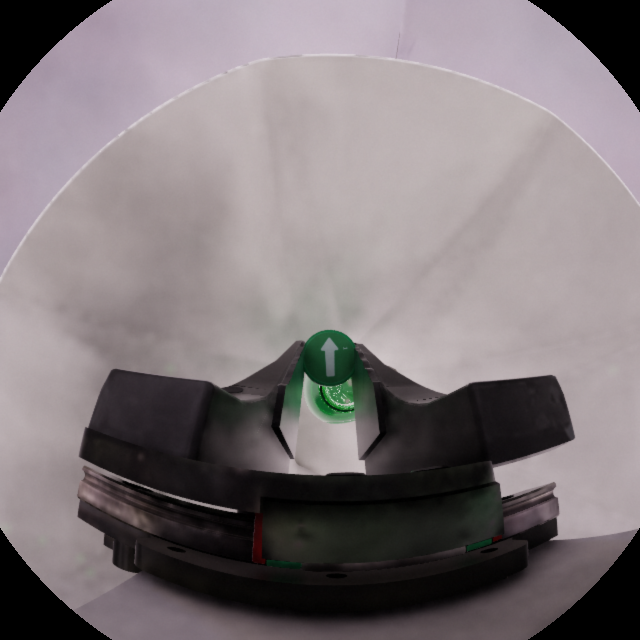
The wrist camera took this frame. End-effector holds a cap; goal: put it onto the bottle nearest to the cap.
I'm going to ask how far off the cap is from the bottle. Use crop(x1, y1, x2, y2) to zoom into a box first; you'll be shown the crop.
crop(230, 300, 390, 460)
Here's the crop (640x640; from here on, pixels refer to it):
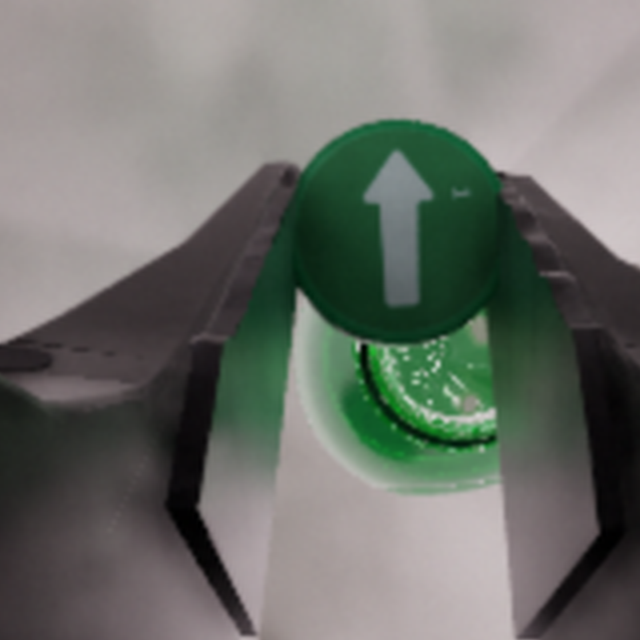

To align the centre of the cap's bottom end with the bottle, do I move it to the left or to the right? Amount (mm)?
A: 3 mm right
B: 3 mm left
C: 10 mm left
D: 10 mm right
D

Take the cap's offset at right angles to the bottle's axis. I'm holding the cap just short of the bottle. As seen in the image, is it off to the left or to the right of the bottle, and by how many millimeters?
To the left, 10 mm

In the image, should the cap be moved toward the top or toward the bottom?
Bottom

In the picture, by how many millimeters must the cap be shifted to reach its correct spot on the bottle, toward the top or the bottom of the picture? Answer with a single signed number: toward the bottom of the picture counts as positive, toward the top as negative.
+14 mm

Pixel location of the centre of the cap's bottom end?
[396, 240]

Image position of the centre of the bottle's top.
[467, 344]

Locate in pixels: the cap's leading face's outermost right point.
[504, 239]

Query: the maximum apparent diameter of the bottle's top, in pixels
180 px

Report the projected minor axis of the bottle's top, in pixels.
174 px

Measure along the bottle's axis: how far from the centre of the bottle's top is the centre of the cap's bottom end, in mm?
Unclear when looking along the axis: probably 0 to 5 mm. A side view would settle it.

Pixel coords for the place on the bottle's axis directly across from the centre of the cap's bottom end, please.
[468, 344]

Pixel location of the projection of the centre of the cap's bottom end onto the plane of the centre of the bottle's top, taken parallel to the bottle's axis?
[396, 241]
